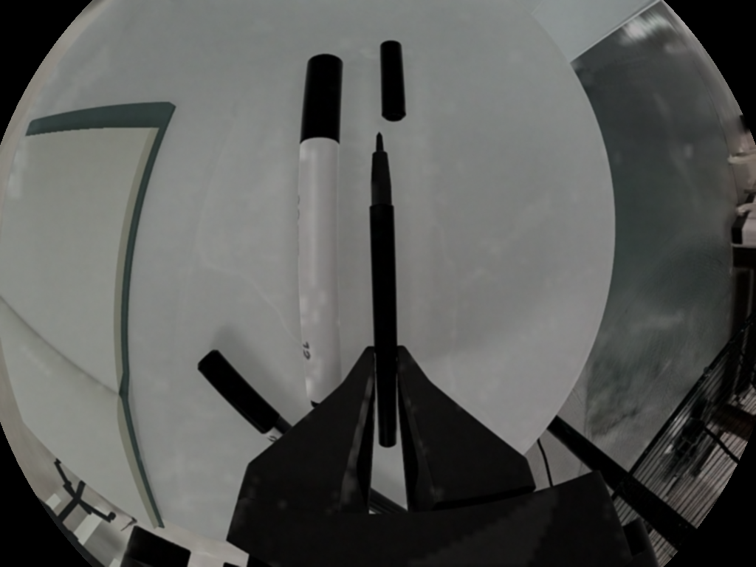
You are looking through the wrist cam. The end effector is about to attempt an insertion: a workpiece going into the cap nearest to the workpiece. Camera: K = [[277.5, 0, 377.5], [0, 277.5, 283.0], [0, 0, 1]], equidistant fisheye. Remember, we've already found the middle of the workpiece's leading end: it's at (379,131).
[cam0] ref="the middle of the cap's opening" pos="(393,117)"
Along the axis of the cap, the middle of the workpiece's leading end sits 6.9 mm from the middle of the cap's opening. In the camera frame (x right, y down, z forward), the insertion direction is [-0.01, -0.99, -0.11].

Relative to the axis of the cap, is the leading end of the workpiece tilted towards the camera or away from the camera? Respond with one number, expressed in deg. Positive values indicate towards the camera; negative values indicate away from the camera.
1

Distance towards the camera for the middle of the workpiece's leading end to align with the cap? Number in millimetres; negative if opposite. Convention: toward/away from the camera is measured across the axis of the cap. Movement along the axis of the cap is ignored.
-1

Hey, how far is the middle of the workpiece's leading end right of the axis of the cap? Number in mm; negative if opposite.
-6

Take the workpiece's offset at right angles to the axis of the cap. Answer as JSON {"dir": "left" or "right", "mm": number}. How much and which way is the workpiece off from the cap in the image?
{"dir": "left", "mm": 6}
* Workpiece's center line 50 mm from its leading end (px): (383,253)
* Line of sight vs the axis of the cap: 62 degrees
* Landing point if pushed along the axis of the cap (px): (378,117)
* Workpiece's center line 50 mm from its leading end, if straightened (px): (381,253)
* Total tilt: 1 degree
